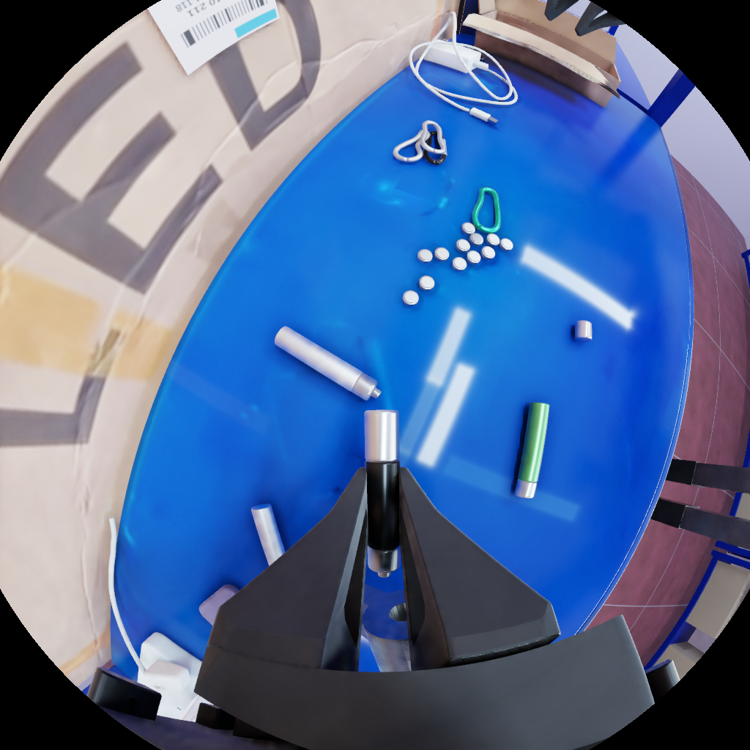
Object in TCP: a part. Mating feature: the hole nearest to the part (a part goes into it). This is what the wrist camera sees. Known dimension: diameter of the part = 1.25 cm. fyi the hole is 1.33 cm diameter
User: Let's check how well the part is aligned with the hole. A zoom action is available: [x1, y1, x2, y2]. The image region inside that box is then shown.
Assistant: [300, 480, 500, 680]
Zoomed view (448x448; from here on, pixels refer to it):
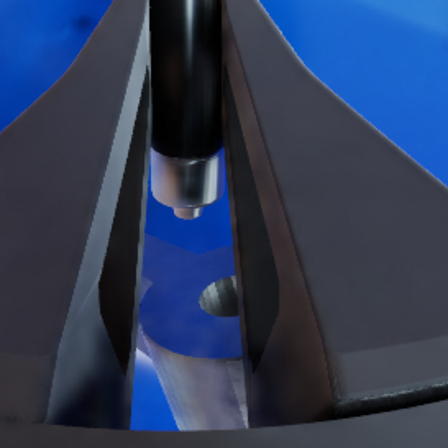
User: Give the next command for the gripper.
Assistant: Tilt the part's tail end 12 degrees to the left, pivoting on its leading end. Shift the part 4.1 mm to the right and 1.1 mm away from the viewer. Then push it straight in.
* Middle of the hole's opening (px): (234, 295)
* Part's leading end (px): (188, 213)
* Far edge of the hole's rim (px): (228, 276)
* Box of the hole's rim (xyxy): [199, 274, 270, 317]
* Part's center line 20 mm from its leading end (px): (186, 113)
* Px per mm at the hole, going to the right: 5.4
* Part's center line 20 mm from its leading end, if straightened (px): (162, 116)
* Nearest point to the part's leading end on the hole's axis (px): (210, 205)
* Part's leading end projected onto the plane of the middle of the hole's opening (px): (213, 303)
